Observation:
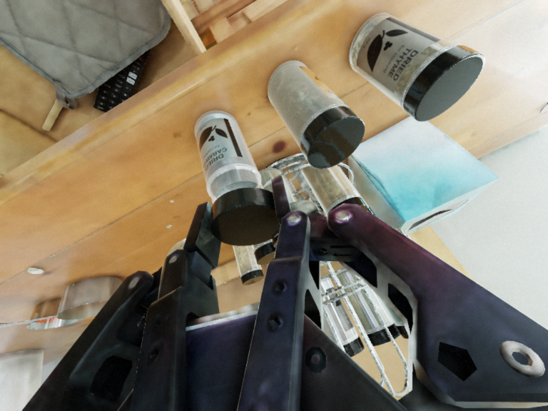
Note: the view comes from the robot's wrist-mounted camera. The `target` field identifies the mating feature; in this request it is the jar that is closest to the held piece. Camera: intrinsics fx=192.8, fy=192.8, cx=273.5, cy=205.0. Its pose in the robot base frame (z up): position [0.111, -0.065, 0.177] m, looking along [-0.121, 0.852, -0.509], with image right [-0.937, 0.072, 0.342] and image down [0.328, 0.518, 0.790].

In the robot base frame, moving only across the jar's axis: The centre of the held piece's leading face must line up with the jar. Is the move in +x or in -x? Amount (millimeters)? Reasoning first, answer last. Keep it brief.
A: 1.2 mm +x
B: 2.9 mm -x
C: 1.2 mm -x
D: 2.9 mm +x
Move right ≈ -2.4 mm, along [-1.00, 0.03, 0.00]
Move away from the camera ≈ 16.6 mm, along [0.03, 1.00, 0.00]
x: -2.4 × -1.0 + 16.6 × 0.03 = 2.9 mm
Answer: D
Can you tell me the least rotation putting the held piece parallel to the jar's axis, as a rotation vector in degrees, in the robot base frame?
[-6, -9, 0]
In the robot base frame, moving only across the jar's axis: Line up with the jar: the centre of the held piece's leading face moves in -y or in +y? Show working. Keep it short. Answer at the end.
Move right ≈ -2.4 mm, along [-1.00, 0.03, 0.00]
Move away from the camera ≈ 16.6 mm, along [0.03, 1.00, 0.00]
y: -2.4 × 0.03 + 16.6 × 1.0 = 16.5 mm
Answer: +y
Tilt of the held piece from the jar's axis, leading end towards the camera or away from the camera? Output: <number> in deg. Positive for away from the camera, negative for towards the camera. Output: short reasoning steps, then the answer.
Leading end at (247, 211)
10 mm back along its center line: (248, 224)
If it were straight, that would be at (251, 225)
The difference has a component of 0.8 px towards the camera
At about 0.77 px/mm, that's 0.8 / 0.77 = 1.0 mm
Its rear end leans asin(1.0 / 10) = 6° that way, so its leading end points away from the camera
Answer: 6
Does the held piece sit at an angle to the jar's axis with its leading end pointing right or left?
right
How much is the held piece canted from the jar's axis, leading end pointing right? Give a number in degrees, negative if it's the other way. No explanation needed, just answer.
9
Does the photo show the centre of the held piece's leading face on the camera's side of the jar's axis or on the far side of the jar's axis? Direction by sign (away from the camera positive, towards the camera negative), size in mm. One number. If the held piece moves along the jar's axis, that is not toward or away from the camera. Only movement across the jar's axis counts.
-16.6
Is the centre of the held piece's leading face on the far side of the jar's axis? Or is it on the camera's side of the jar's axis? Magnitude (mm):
camera's side, 16.6 mm
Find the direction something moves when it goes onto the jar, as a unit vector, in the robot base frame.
[0.00, 0.00, -1.00]
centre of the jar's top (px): (239, 198)
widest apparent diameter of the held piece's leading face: 71 px
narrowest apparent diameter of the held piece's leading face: 43 px
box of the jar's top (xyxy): [212, 180, 264, 213]
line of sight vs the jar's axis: 54°
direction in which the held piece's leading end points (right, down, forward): [-0.18, -0.77, 0.61]
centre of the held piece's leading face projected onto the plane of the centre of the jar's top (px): (238, 183)
